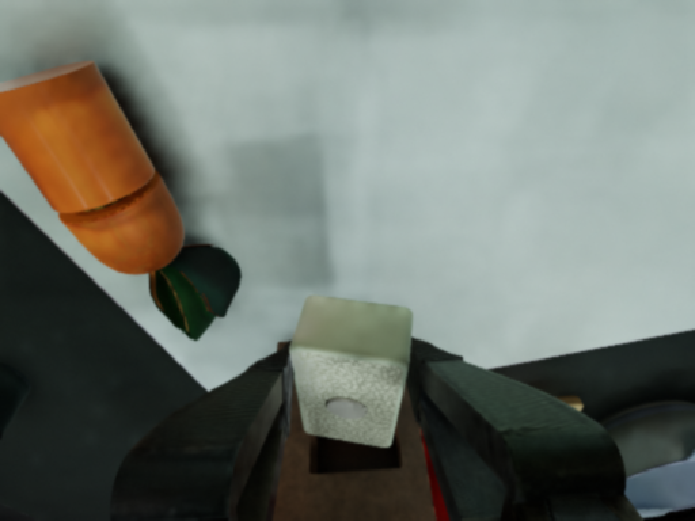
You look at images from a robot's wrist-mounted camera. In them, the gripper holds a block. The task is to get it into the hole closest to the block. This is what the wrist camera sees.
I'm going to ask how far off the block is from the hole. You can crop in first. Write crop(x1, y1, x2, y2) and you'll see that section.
crop(250, 270, 500, 520)
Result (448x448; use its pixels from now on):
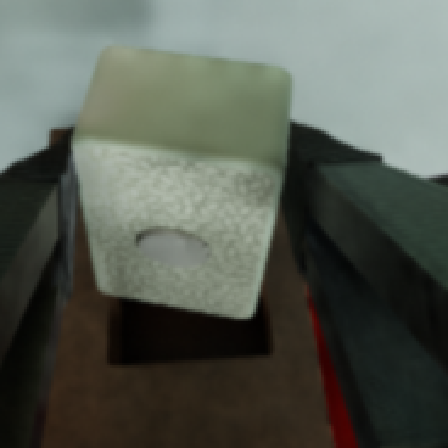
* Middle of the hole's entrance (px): (187, 307)
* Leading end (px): (181, 263)
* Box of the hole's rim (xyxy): [106, 254, 274, 366]
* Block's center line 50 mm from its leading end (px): (178, 161)
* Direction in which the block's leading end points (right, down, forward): [0.02, 0.70, 0.72]
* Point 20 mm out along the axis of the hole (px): (182, 273)
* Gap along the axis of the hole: 25.1 mm
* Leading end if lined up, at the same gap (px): (181, 264)
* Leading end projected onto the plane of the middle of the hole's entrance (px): (188, 306)

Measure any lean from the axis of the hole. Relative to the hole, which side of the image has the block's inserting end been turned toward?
Left

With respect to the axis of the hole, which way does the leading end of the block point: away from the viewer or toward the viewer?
Away

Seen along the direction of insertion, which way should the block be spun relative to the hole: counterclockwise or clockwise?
It should be spun counterclockwise.

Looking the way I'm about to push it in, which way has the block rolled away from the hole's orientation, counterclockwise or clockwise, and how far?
Clockwise, 13°.

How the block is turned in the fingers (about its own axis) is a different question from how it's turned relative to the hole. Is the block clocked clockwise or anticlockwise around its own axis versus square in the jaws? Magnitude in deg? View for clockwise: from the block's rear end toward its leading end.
Clockwise, 13°
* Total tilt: 5°
